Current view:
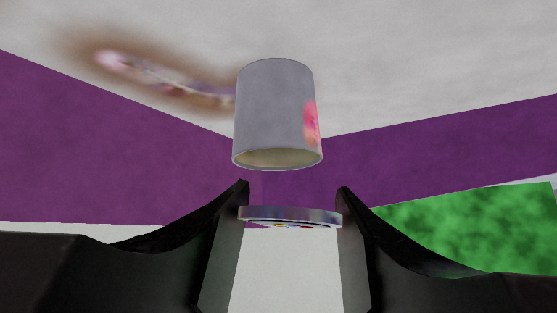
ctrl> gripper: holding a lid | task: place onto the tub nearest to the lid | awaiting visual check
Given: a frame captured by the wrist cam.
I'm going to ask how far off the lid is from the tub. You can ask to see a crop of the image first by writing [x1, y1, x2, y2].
[160, 90, 330, 260]
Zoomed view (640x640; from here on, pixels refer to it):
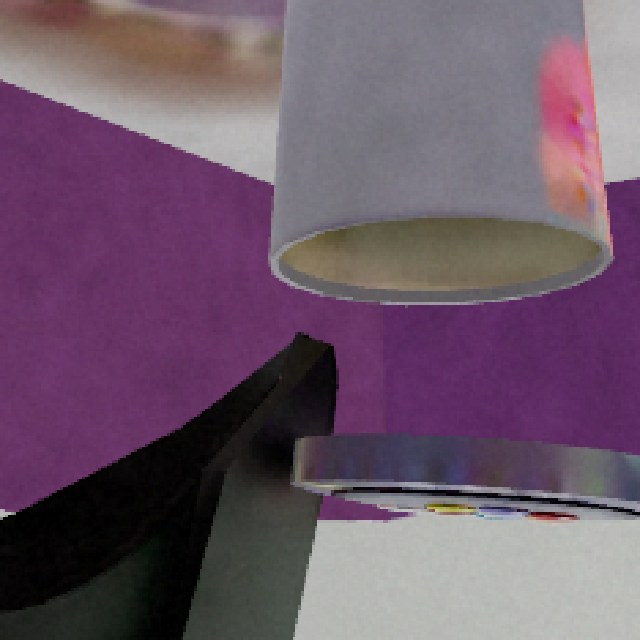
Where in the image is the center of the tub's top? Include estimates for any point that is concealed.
(441, 267)
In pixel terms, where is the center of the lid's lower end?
(488, 460)
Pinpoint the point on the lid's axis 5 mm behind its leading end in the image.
(485, 502)
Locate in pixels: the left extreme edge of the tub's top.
(331, 270)
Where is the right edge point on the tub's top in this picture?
(551, 263)
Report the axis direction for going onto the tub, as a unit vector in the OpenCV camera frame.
[-0.02, -0.96, 0.27]
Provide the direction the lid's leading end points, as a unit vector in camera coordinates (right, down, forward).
[0.07, -0.96, 0.28]
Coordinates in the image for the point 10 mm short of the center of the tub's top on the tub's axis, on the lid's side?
(443, 343)
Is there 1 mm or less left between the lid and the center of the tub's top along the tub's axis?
No
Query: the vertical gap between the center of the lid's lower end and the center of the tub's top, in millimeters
24.8
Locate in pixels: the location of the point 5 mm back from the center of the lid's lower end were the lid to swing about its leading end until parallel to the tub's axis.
(489, 502)
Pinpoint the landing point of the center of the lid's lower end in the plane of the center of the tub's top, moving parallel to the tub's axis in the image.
(481, 266)
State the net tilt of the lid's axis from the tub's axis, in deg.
5.6
